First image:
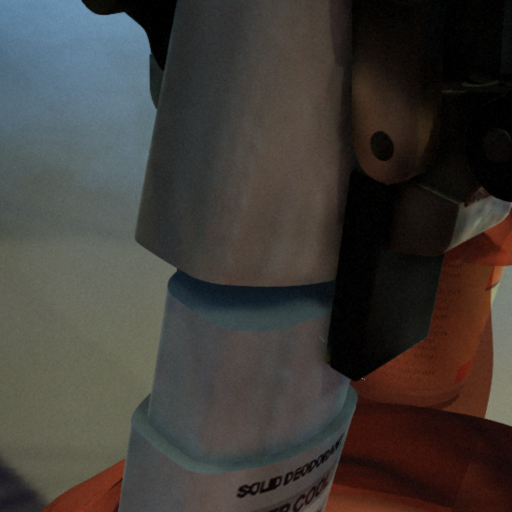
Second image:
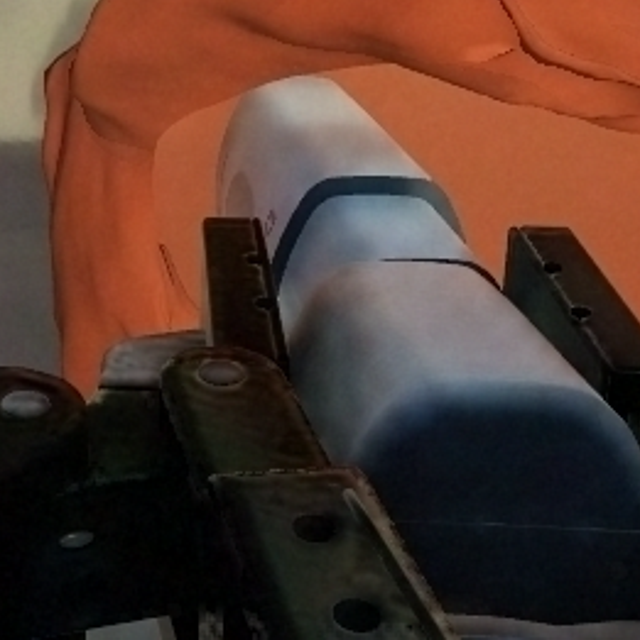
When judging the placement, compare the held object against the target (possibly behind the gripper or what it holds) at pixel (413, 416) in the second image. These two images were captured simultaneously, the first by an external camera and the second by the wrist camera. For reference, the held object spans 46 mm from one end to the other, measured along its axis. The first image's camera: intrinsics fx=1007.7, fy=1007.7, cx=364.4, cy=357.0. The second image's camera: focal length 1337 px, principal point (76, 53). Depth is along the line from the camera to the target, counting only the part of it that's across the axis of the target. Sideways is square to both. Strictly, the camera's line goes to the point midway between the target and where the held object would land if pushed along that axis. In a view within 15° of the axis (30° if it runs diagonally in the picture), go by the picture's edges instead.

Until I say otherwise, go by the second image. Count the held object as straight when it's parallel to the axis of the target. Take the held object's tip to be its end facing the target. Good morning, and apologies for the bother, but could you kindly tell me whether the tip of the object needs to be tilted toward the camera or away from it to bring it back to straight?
Toward

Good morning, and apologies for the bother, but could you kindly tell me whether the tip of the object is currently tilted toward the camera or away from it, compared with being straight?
Away
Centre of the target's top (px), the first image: (277, 279)
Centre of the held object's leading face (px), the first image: (263, 243)
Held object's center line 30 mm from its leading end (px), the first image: (305, 67)
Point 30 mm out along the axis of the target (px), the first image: (313, 112)
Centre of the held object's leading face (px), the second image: (395, 450)
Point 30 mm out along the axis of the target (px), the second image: (486, 553)
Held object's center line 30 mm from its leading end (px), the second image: (455, 569)
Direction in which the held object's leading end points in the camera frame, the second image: [0.05, -0.08, 1.00]
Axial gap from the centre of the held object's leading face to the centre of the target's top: 6 mm
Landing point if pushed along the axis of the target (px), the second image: (385, 428)
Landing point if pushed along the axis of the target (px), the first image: (258, 272)
